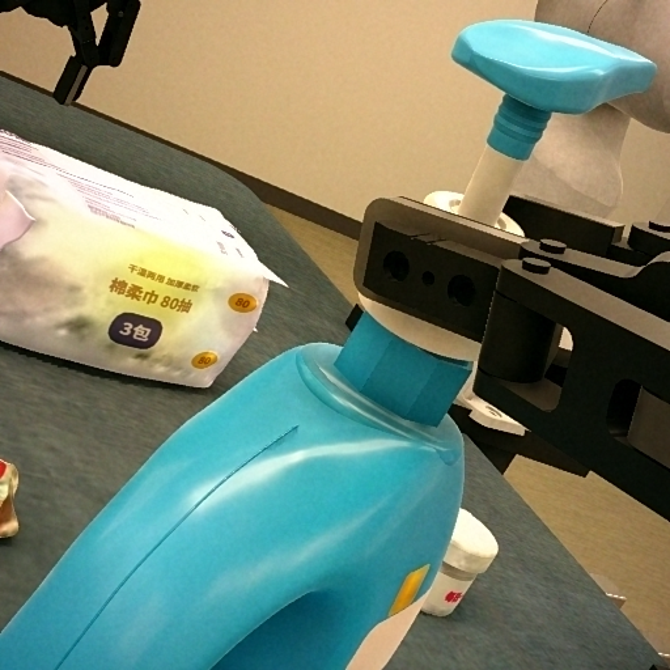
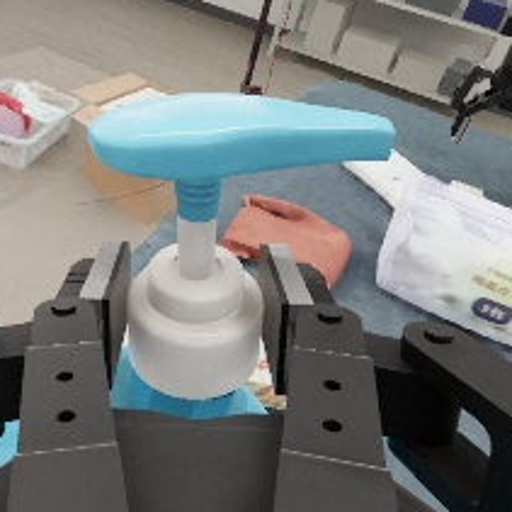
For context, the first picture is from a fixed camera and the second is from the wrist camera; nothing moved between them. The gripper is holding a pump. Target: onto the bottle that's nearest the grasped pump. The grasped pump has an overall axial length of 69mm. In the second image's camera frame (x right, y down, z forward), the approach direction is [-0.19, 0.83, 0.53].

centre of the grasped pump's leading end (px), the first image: (430, 317)
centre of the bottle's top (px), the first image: (421, 333)
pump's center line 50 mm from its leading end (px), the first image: (520, 120)
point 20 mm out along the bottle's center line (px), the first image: (466, 260)
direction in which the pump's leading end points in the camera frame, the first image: [-0.35, 0.83, 0.42]
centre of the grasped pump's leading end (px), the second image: (193, 347)
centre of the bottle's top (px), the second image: (191, 358)
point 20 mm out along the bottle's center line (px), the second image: (208, 305)
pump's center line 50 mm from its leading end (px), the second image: (198, 185)
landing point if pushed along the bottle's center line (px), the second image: (189, 357)
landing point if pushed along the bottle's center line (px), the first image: (420, 333)
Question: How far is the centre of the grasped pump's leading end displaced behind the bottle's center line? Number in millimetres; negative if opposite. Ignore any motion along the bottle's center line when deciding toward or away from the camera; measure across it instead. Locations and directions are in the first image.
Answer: -0.2
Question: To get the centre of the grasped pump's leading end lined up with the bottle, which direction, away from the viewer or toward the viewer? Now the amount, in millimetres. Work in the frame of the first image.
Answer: away, 0.2 mm
